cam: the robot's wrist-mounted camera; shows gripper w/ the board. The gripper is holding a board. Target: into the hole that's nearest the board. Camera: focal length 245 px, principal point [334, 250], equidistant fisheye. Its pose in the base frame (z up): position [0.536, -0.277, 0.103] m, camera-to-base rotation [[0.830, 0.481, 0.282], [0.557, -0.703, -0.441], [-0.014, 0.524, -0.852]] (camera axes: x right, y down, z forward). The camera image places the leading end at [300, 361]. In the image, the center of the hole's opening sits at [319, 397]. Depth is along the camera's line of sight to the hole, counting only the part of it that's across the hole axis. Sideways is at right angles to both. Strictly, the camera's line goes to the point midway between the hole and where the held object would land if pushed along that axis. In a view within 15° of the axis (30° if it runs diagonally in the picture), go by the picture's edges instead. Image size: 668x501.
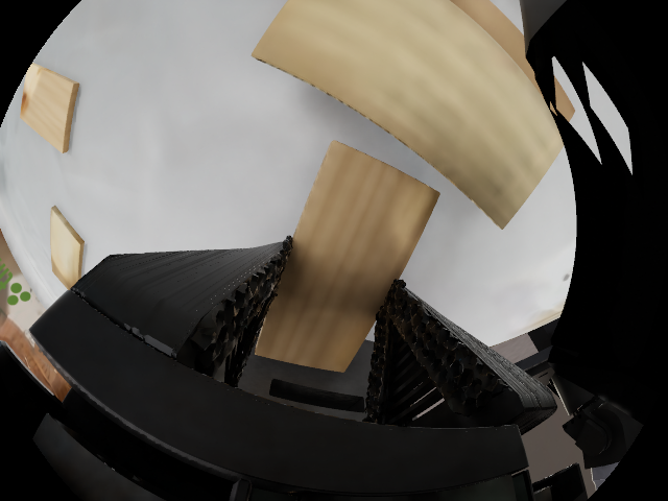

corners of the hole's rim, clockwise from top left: [272, 377], [364, 397], [364, 413], [268, 395]
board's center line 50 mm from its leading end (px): [339, 279]
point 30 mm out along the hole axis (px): [343, 372]
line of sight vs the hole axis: 30°
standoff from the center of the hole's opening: 9.4 mm
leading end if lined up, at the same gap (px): [326, 391]
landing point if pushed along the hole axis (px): [295, 369]
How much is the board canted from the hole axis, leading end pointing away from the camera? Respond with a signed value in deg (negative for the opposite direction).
-12
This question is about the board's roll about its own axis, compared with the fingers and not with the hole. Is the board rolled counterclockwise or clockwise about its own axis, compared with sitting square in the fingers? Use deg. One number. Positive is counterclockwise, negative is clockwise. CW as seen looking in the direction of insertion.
9
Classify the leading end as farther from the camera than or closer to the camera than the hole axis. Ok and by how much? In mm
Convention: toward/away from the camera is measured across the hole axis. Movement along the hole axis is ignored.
farther, 5.5 mm
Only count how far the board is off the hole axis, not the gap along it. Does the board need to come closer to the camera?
Yes.
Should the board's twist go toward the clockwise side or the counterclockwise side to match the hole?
clockwise
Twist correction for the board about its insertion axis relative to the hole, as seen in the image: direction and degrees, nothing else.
clockwise 5°
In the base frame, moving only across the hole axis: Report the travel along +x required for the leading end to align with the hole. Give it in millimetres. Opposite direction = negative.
14.0
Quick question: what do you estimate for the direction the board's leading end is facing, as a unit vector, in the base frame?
[0.19, -0.96, 0.23]
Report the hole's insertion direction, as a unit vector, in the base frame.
[0.20, -0.98, 0.00]
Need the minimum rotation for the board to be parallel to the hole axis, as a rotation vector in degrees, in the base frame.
[13, 3, 0]
